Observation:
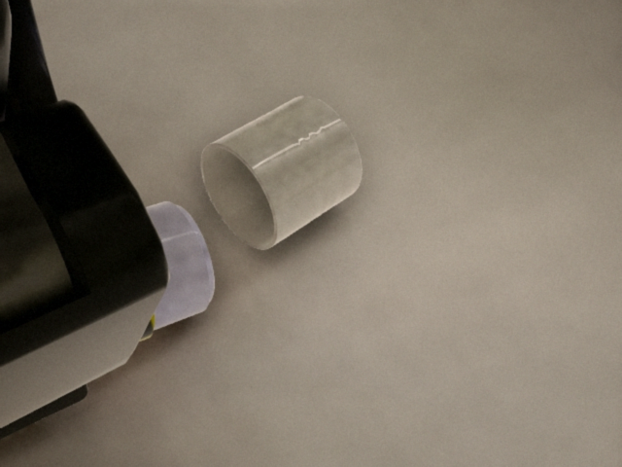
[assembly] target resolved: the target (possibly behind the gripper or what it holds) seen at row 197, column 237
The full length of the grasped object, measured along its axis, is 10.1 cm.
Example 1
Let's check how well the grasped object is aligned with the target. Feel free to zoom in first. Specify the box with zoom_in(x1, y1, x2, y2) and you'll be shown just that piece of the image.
zoom_in(150, 90, 380, 320)
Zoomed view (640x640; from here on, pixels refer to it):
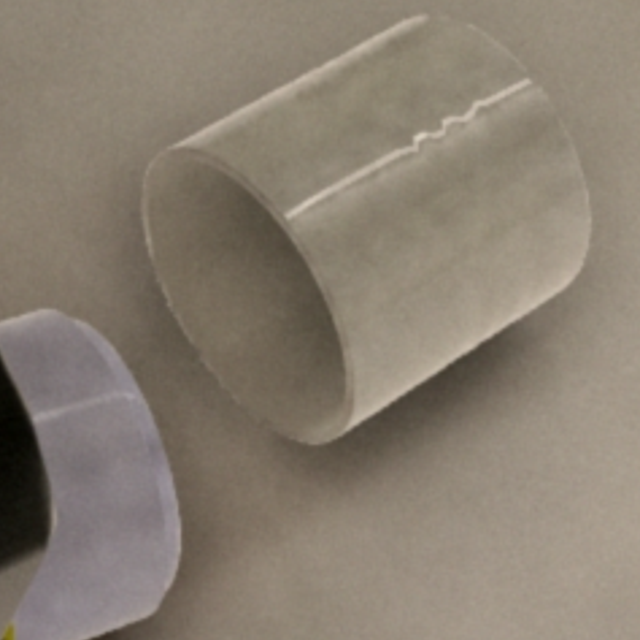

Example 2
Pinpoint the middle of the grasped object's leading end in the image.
(114, 456)

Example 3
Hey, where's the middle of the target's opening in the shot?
(244, 299)

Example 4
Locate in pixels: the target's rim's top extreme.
(162, 165)

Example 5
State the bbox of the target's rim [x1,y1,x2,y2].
[147, 160, 346, 433]

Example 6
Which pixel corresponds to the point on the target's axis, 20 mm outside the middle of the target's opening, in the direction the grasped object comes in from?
(58, 410)

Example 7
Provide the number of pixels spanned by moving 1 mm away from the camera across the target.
5.1

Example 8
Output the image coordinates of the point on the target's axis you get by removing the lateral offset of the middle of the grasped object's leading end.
(76, 399)

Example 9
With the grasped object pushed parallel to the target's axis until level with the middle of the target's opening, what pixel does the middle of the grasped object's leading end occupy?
(281, 353)

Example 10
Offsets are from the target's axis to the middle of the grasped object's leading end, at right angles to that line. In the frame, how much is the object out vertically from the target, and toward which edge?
5.7 mm, toward the bottom edge

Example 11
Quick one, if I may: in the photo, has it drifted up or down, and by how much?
Down, 5.7 mm

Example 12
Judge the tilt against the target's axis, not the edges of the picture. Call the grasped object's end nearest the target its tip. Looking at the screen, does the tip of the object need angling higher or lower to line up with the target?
Higher

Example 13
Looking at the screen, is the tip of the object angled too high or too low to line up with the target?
Too low

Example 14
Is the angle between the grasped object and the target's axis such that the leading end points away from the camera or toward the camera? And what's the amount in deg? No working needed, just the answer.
toward, 1°

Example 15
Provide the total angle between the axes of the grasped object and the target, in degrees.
12°
